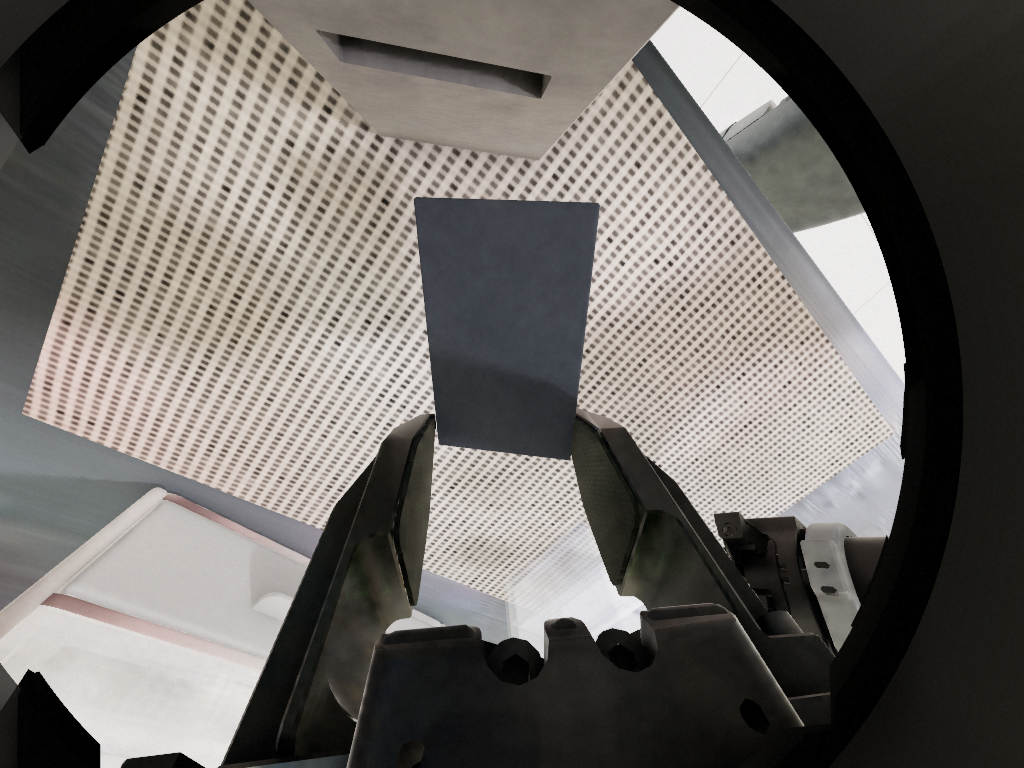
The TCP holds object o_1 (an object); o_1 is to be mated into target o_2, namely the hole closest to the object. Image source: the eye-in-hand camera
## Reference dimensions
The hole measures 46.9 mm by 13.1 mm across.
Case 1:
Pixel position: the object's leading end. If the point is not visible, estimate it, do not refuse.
[507, 201]
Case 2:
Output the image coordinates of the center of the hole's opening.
[442, 68]
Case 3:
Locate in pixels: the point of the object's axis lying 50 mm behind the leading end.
[502, 379]
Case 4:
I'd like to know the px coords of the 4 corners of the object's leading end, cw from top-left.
[412, 196], [600, 202], [595, 206], [430, 201]
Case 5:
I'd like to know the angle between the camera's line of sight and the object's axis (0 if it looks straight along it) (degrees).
85°
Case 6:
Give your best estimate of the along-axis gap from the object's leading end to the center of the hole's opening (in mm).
23.9 mm
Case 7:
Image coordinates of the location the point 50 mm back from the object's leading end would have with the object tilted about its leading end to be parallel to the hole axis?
[491, 378]
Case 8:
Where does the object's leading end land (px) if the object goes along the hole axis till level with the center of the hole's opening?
[518, 80]
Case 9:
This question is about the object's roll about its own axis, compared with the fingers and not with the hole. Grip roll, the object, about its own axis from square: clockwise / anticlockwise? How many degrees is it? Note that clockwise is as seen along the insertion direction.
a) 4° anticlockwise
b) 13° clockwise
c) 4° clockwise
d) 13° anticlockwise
d
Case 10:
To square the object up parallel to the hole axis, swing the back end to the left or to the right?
Left
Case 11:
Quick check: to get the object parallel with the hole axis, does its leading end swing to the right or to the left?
Right
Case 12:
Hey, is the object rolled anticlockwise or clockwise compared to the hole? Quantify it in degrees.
Anticlockwise, 14°
